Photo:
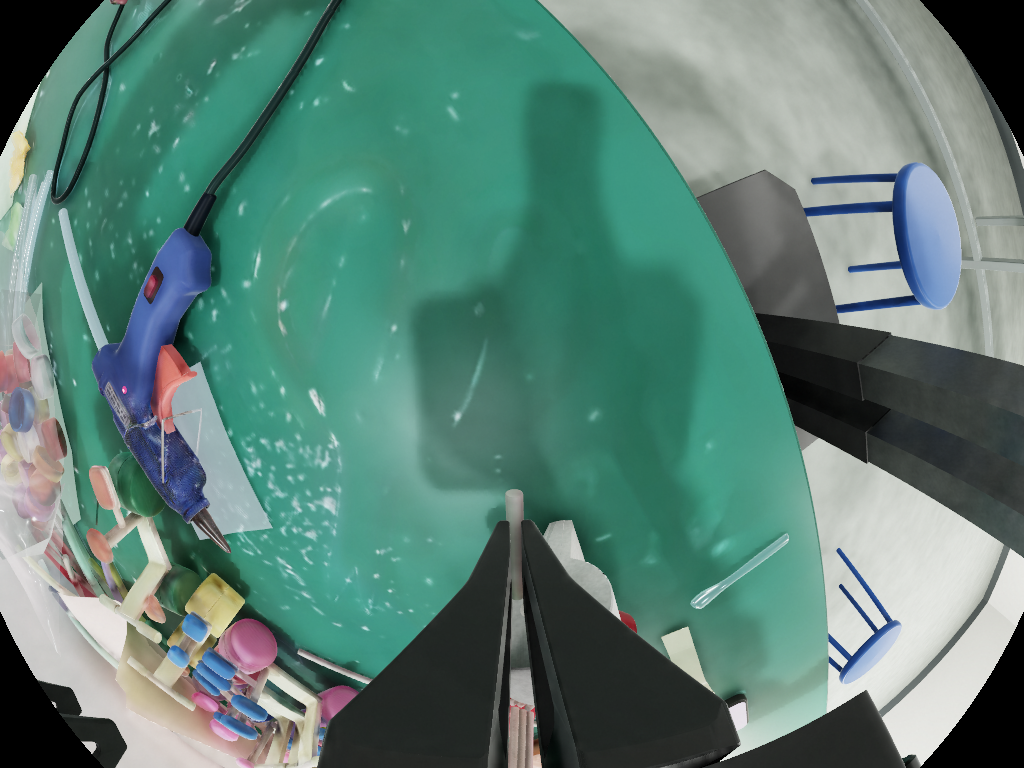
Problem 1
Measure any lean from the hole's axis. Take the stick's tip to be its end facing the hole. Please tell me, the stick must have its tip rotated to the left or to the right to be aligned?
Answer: To the right.
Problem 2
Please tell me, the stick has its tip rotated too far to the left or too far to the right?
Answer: Too far to the left.
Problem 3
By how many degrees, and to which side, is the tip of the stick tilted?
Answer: 16° to the left
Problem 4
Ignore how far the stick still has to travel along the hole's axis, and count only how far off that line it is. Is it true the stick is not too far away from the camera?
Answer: Yes
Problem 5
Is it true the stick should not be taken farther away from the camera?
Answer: No
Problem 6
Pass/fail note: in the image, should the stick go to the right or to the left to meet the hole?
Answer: To the right
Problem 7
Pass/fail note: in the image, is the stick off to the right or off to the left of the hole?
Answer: Off to the left
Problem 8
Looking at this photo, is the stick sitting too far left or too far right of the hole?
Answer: It's sitting too far left.
